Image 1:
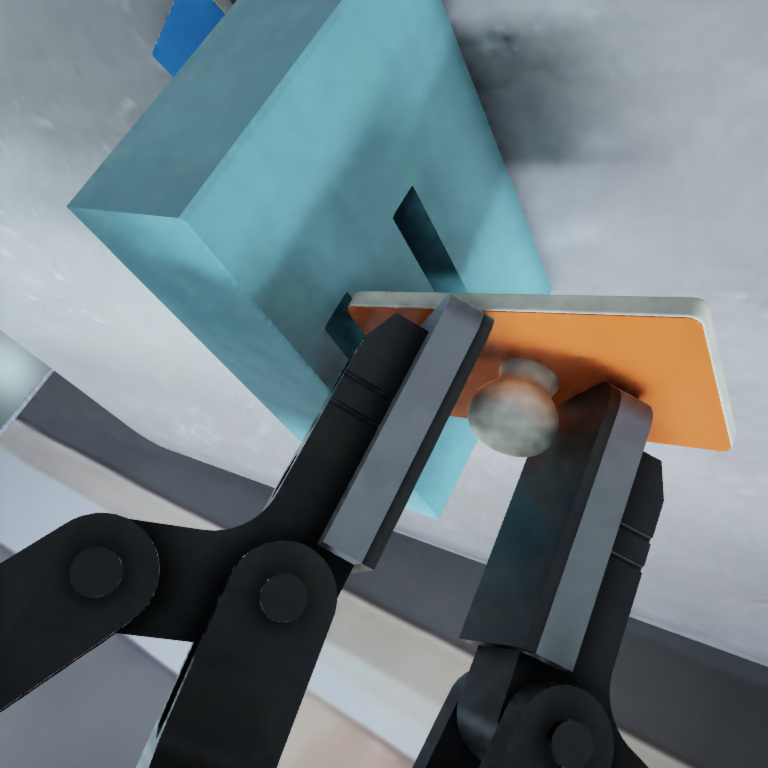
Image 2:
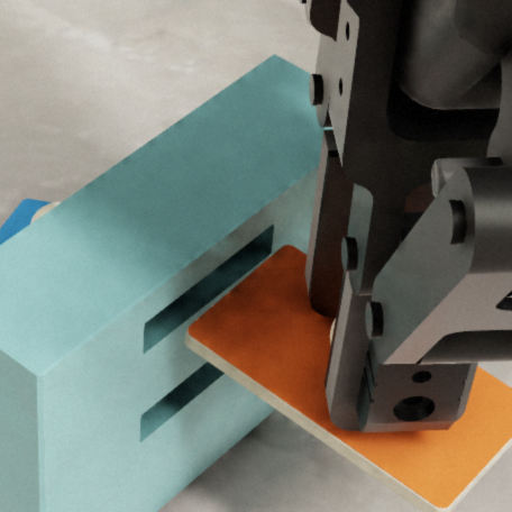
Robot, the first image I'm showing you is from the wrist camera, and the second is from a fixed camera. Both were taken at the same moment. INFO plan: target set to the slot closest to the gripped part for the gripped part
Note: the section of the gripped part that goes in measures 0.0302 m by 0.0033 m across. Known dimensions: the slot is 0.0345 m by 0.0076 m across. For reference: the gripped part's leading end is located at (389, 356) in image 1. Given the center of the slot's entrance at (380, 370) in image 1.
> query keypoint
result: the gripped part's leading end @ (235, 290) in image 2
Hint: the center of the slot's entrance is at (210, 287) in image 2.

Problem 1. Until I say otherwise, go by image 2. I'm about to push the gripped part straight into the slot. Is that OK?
Not yet. Tilt the gripped part's tail end 6° toward the viewer, pivoting on its leading end. Shift the gripped part 2 mm toward the bottom of the picture and 3 mm toward the viewer. Then push it straight in.

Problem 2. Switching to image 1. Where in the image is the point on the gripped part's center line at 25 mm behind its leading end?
(522, 366)

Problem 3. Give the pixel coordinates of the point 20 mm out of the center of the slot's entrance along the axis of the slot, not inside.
(478, 392)

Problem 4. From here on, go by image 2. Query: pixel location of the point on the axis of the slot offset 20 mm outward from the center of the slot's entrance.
(299, 345)

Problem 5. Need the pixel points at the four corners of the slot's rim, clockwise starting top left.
(144, 324), (274, 223), (271, 253), (142, 354)

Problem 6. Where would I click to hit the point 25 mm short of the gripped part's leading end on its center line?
(351, 369)

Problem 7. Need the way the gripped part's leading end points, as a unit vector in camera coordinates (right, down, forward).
[-0.75, -0.52, 0.40]

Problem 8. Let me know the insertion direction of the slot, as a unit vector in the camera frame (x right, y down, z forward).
[-0.72, -0.48, 0.50]

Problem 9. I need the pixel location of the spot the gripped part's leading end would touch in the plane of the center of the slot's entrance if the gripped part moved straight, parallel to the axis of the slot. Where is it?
(222, 282)

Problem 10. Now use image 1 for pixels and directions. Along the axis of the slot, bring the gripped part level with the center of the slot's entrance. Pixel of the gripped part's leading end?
(375, 353)
